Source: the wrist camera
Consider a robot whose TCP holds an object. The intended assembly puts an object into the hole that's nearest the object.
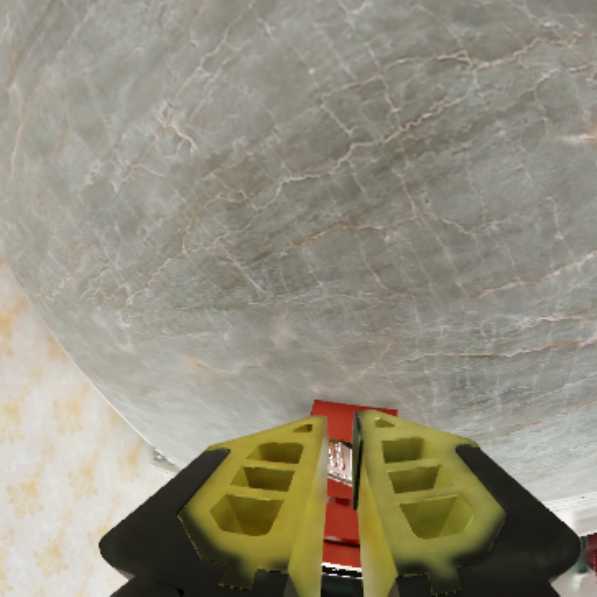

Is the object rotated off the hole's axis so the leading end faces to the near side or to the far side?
Far side
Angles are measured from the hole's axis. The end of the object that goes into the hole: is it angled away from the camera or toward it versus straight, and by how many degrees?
Away from the camera, 5°
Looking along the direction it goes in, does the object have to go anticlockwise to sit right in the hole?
Yes
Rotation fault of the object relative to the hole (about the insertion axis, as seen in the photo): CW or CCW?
CW
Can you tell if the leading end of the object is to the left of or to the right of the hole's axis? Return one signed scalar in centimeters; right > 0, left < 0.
+0.03
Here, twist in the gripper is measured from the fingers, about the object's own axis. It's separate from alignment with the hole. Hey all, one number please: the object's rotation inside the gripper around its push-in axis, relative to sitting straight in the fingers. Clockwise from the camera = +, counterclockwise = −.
23°
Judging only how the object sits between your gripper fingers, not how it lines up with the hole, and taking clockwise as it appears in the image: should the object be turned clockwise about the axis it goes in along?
No
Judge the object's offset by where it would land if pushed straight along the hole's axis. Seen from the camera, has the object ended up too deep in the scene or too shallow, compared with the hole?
Too deep
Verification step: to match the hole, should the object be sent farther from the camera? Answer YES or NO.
NO
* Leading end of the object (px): [343, 481]
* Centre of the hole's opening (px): [344, 502]
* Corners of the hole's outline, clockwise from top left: [317, 493], [372, 502], [371, 509], [315, 501]
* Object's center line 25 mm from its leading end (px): [342, 465]
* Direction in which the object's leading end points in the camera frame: [0.02, 0.73, 0.69]
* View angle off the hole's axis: 15°
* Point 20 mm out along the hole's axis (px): [343, 491]
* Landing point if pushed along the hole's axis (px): [344, 496]
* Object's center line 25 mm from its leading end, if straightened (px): [341, 460]
